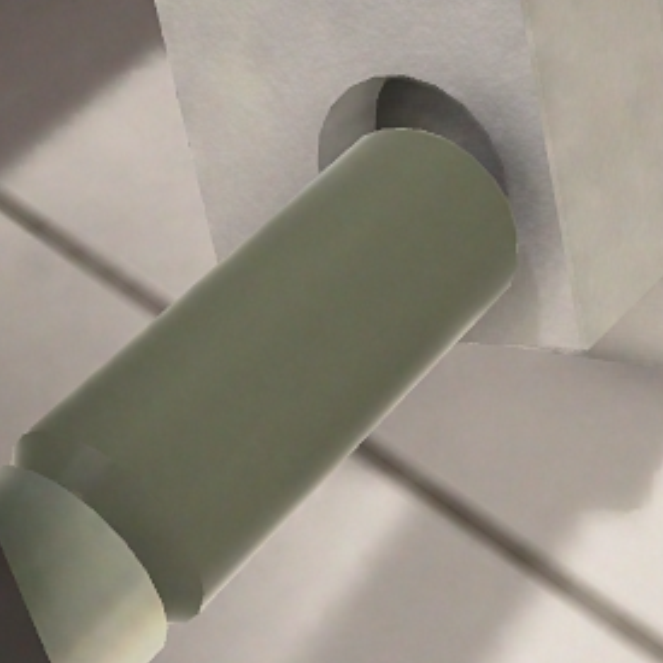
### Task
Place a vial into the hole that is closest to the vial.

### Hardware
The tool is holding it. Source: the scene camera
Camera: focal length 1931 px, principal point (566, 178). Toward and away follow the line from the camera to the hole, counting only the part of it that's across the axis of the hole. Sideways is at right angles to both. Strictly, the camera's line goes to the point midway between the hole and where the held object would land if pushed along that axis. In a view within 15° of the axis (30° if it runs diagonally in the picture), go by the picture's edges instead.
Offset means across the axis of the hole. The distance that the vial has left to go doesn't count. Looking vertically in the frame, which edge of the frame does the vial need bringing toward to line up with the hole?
The top edge

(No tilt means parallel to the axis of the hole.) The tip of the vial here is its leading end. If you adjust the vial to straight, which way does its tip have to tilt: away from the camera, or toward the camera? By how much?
Away from the camera, 14 degrees

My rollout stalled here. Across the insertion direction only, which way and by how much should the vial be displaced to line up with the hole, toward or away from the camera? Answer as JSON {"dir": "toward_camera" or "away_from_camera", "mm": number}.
{"dir": "away_from_camera", "mm": 3.9}

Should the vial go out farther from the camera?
Yes

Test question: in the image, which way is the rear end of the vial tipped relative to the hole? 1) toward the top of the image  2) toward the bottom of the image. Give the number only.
2
